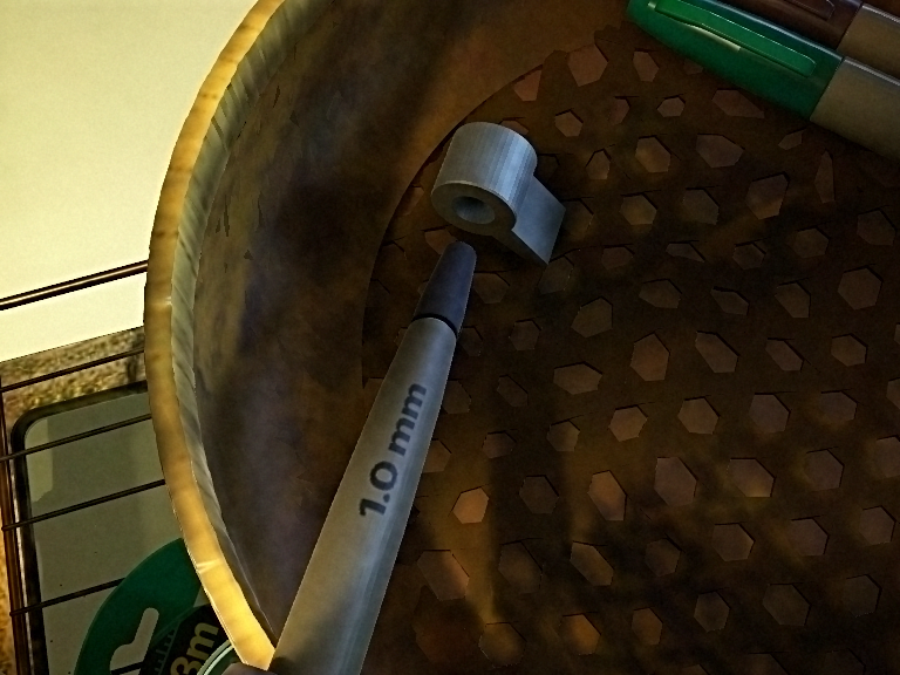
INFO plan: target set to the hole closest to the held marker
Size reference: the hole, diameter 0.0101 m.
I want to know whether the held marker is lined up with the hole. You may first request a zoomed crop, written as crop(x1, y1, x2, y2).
crop(330, 150, 560, 380)
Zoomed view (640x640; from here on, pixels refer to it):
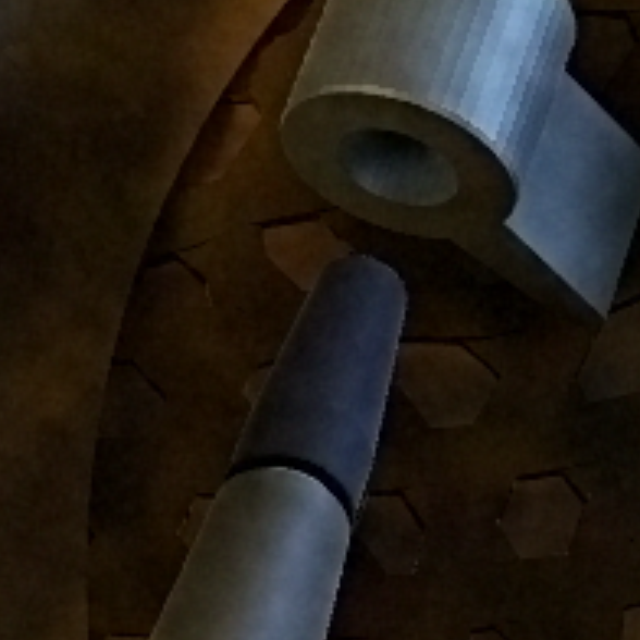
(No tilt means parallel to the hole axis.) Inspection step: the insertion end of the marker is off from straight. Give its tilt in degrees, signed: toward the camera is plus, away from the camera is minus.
-21°
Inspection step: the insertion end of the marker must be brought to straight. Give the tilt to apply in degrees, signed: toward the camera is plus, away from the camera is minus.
21°
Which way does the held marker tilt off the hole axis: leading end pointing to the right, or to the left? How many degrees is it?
1 degree left
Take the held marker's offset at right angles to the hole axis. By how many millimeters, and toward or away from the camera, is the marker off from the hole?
2.4 mm toward the camera.
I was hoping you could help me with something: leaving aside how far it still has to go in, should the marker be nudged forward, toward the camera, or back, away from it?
back
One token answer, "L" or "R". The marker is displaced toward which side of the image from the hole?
R
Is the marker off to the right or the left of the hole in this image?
The right
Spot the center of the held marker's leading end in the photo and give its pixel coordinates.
(362, 289)
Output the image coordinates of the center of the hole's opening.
(397, 167)
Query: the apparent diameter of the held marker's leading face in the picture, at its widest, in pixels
95
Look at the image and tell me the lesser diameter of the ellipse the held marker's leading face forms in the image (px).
71
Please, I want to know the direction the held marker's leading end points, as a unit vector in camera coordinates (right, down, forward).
[0.22, -0.68, 0.70]
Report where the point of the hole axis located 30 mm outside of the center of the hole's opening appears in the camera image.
(275, 497)
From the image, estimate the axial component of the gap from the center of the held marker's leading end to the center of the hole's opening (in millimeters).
12.4
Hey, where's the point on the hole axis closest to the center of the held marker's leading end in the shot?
(348, 299)
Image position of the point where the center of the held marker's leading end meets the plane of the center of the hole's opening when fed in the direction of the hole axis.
(411, 156)
